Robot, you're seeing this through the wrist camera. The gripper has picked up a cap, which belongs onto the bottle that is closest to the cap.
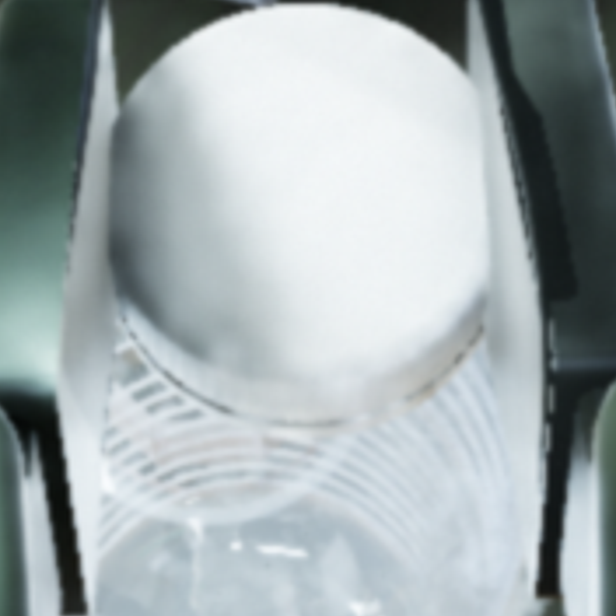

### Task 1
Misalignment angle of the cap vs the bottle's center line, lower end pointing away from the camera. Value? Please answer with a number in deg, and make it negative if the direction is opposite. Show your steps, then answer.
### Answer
If it were straight, the cap would be seen about 22° from end-on
It's seen about 22° from end-on
Its top leans 22 - 22 = 0°
Answer: 0
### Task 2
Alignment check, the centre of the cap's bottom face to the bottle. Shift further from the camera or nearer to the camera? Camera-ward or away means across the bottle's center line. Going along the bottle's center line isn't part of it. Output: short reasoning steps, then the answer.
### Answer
Lower end at [306, 247], bottle at [204, 308]
Gap along the axis ≈ 21.9 mm
Pushed straight on, it lands at [306, 347]
Its miss has a component of 45.8 px nearer to the camera
Scale that way ≈ 11.57 px/mm
Offset = 45.8 / 11.57 = 4.0 mm
Answer: Further
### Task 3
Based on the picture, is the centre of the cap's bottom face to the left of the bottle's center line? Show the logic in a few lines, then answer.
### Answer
Lower end at [306, 247], bottle at [204, 308]
Gap along the axis ≈ 21.9 mm
Pushed straight on, it lands at [306, 347]
Its miss has a component of 99.4 px to the right
Scale that way ≈ 12.24 px/mm
Offset = 99.4 / 12.24 = 8.1 mm
Answer: No
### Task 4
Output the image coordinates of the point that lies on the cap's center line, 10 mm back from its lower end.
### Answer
[304, 191]
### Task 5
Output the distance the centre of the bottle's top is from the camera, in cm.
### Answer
16.4 cm
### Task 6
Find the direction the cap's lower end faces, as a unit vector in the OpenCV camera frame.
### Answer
[0.01, 0.42, 0.91]
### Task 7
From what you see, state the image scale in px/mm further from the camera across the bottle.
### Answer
11.5
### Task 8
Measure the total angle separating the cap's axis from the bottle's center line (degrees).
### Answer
1
